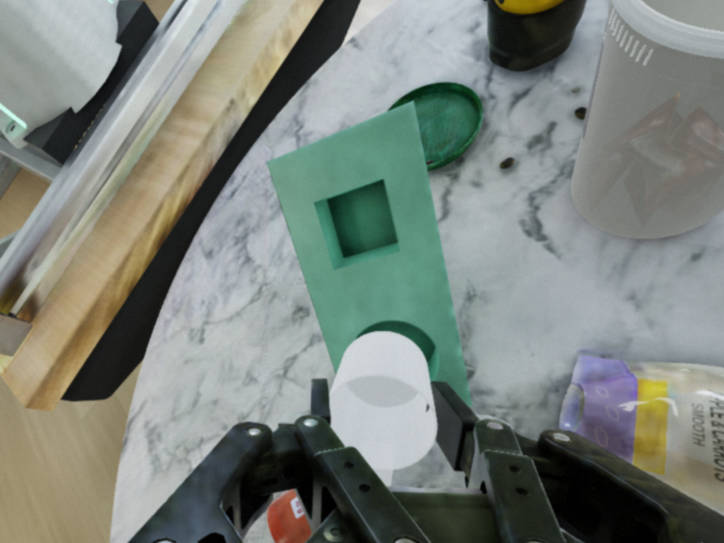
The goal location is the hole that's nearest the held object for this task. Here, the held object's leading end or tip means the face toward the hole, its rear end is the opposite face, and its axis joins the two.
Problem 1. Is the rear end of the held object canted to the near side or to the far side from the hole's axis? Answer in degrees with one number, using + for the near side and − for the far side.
+1

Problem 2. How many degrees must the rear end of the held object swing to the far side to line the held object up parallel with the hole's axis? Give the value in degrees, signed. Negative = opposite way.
+1

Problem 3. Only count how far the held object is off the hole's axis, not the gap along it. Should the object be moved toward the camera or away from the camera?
toward the camera

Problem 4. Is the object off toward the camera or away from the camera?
away from the camera

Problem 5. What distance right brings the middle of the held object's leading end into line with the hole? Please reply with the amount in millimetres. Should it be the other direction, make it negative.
+4.3

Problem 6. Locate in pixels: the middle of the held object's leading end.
(383, 370)

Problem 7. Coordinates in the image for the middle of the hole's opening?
(392, 362)

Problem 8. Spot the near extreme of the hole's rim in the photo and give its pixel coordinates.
(398, 320)

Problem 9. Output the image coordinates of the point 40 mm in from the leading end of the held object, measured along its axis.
(379, 412)

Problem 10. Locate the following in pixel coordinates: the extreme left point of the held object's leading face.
(340, 365)

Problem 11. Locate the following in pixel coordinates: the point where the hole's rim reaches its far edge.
(387, 400)

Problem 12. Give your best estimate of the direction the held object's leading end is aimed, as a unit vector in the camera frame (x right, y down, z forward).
[0.23, -0.40, 0.89]

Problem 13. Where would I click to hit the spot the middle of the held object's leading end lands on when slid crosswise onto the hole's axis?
(392, 364)

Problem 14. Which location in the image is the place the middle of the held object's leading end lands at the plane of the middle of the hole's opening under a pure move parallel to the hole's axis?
(383, 368)
